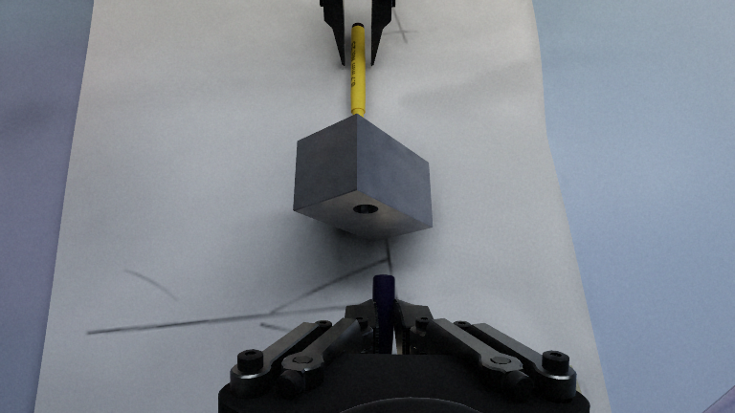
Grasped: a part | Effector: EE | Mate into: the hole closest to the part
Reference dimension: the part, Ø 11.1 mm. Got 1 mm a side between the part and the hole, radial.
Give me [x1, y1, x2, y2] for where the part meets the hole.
[250, 150, 480, 380]
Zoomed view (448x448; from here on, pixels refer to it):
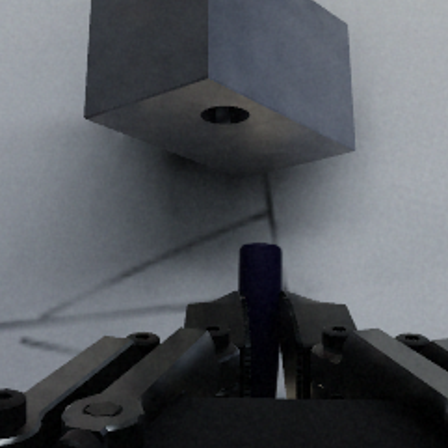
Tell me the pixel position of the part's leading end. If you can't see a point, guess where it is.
[260, 247]
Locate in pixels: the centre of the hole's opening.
[225, 115]
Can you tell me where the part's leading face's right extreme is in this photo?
[282, 247]
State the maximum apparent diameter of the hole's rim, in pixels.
49 px
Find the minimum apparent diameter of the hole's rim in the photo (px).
18 px
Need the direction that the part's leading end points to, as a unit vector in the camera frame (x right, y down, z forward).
[0.02, -0.93, 0.35]
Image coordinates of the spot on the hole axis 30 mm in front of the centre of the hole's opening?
[225, 226]
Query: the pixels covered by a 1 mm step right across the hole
3.8
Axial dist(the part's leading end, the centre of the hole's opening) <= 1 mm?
No
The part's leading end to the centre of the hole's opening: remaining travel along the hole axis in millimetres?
34.1 mm
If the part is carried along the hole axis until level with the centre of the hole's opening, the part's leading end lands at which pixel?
[258, 123]
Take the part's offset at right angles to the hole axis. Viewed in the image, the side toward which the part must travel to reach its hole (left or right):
Left
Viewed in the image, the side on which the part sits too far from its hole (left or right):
Right
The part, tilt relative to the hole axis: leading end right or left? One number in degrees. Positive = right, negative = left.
2
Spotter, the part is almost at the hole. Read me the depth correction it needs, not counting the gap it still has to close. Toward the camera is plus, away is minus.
+5.9 mm
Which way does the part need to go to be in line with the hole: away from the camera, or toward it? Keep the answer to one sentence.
It needs to go toward the camera.
